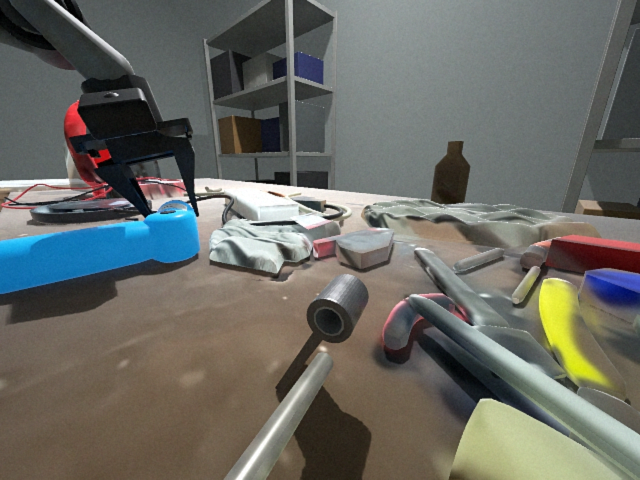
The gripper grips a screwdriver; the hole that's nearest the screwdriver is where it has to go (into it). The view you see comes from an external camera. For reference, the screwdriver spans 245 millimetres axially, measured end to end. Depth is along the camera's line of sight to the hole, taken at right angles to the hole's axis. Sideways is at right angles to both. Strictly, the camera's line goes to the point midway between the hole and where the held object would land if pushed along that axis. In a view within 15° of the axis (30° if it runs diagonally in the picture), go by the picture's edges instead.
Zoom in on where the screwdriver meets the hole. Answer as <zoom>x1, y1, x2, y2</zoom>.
<zoom>210, 240, 450, 480</zoom>
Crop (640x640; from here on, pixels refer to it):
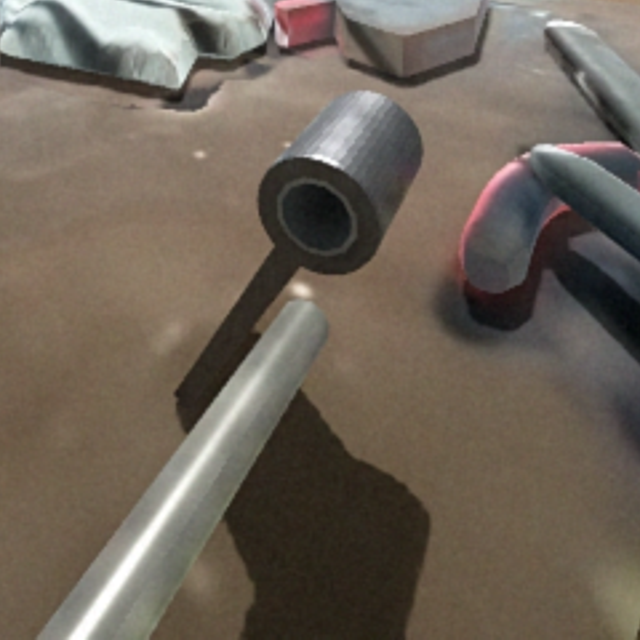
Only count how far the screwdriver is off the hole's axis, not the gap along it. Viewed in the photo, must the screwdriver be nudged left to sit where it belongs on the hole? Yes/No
Yes
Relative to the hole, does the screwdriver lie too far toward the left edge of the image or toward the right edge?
It lies too far toward the right edge.
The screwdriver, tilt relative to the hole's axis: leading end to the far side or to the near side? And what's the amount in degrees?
7° to the far side
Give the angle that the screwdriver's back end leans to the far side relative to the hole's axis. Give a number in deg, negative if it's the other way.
-7
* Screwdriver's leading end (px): (304, 323)
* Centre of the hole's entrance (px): (315, 217)
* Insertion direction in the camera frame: [0.41, -0.27, 0.87]
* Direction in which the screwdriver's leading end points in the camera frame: [0.40, -0.15, 0.90]
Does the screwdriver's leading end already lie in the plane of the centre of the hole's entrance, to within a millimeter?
No
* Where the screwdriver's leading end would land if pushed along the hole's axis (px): (352, 242)
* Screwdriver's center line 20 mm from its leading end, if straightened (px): (195, 512)
